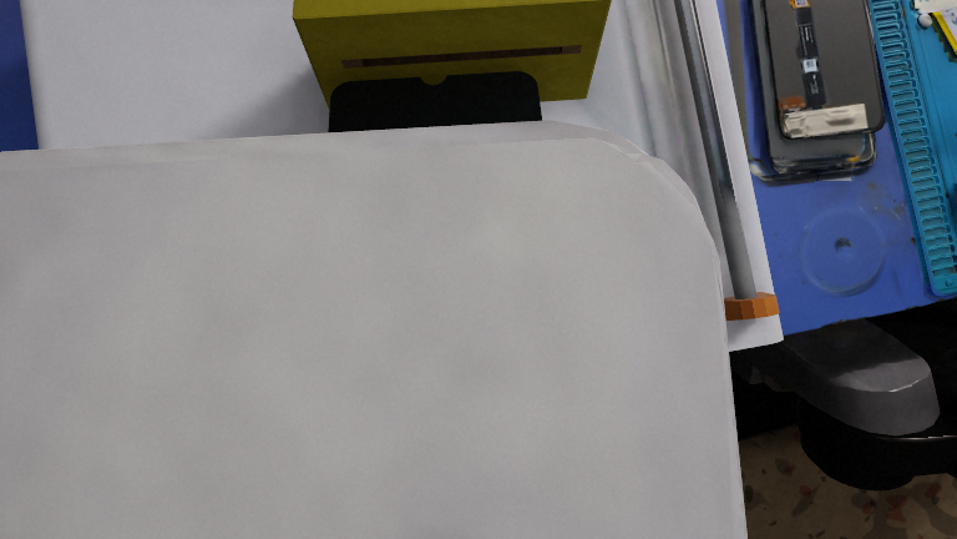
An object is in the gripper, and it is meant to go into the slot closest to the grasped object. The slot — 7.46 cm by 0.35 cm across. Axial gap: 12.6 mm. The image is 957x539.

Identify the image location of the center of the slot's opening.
[462, 56]

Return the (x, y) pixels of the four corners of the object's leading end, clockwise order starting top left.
[339, 81], [527, 70], [527, 73], [340, 85]

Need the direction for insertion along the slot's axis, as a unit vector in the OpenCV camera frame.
[-0.07, -0.92, 0.39]

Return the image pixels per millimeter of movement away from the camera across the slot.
2.0

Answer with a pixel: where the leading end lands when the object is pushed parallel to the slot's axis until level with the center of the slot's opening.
[432, 50]

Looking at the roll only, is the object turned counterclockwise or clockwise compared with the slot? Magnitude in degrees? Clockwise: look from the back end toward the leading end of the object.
1° counterclockwise

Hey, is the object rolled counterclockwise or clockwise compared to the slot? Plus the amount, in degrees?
1° counterclockwise

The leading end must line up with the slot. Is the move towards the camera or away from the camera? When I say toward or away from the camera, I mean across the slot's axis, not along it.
away

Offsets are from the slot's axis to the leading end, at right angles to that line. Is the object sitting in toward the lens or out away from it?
in

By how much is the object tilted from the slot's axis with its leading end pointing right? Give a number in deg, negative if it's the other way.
1

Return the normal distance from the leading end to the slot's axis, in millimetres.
11.5
